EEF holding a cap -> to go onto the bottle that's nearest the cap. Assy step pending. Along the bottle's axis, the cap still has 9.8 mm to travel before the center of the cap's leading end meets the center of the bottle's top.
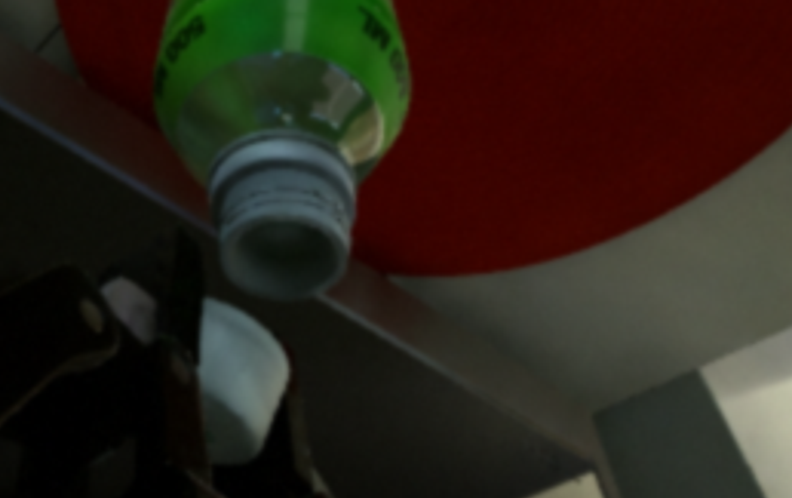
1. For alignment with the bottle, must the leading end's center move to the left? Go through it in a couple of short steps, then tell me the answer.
Leading end at (219, 342), bottle at (283, 259)
Gap along the axis ≈ 9.8 mm
Pushed straight on, it lands at (222, 302)
Its miss has a component of 59.6 px to the left
Scale that way ≈ 4.97 px/mm
Offset = 59.6 / 4.97 = 12.0 mm
=> no
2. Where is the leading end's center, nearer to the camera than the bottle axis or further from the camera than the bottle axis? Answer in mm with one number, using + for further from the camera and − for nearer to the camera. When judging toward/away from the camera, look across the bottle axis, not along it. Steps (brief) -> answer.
Leading end at (219, 342), bottle at (283, 259)
Gap along the axis ≈ 9.8 mm
Pushed straight on, it lands at (222, 302)
Its miss has a component of 45.0 px further from the camera
Scale that way ≈ 3.34 px/mm
Offset = 45.0 / 3.34 = 13.5 mm
=> +13.5
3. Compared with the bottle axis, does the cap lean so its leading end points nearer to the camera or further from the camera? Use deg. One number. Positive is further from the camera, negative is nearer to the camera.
-5
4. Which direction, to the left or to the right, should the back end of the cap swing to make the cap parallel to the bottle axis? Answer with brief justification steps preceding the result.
Leading end at (219, 342)
10 mm back along its center line: (198, 386)
If it were straight, that would be at (215, 387)
The difference has a component of 17.6 px to the left
At about 5.35 px/mm, that's 17.6 / 5.35 = 3.3 mm
Its back end leans asin(3.3 / 10) = 19° that way, so its leading end points to the right
=> right
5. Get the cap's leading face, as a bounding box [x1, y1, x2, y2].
[150, 291, 290, 389]
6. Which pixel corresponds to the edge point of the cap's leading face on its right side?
(291, 368)
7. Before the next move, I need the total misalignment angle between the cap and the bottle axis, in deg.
20
